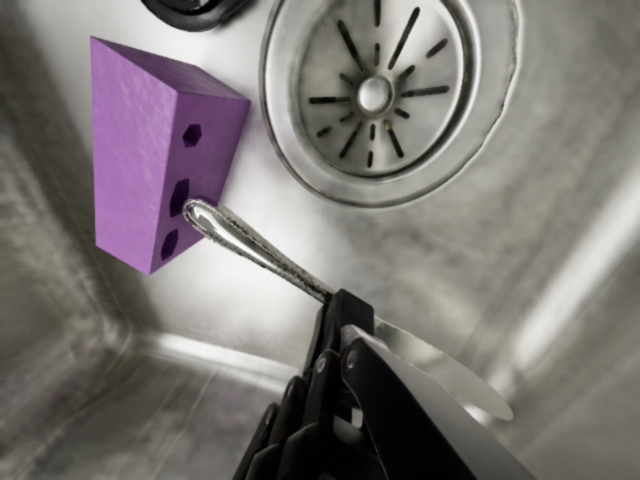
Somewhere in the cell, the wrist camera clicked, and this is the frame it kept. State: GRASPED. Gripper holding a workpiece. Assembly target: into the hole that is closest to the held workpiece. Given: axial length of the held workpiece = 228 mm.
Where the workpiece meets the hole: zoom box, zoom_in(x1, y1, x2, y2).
zoom_in(130, 140, 300, 310)
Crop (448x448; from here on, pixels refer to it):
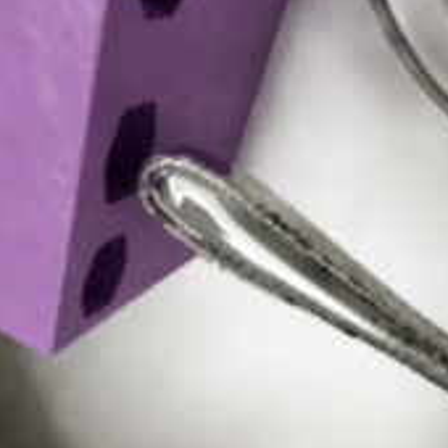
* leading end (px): [148, 166]
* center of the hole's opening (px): [130, 154]
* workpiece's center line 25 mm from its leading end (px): [259, 239]
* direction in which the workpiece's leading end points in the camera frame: [-0.82, -0.56, -0.11]
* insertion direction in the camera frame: [-0.85, -0.53, -0.06]
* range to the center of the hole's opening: 13.6 cm
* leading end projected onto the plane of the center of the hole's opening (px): [132, 156]
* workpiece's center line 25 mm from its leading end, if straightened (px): [261, 235]

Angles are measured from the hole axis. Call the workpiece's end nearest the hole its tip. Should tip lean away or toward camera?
away

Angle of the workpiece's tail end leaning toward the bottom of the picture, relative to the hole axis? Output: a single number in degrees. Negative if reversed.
2

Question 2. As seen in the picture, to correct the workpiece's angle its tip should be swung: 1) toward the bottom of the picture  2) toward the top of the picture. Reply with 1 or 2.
1

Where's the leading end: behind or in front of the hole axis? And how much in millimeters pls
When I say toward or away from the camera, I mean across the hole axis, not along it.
1.0 mm behind

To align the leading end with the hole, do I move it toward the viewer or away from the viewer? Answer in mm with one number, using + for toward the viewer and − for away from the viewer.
1.0
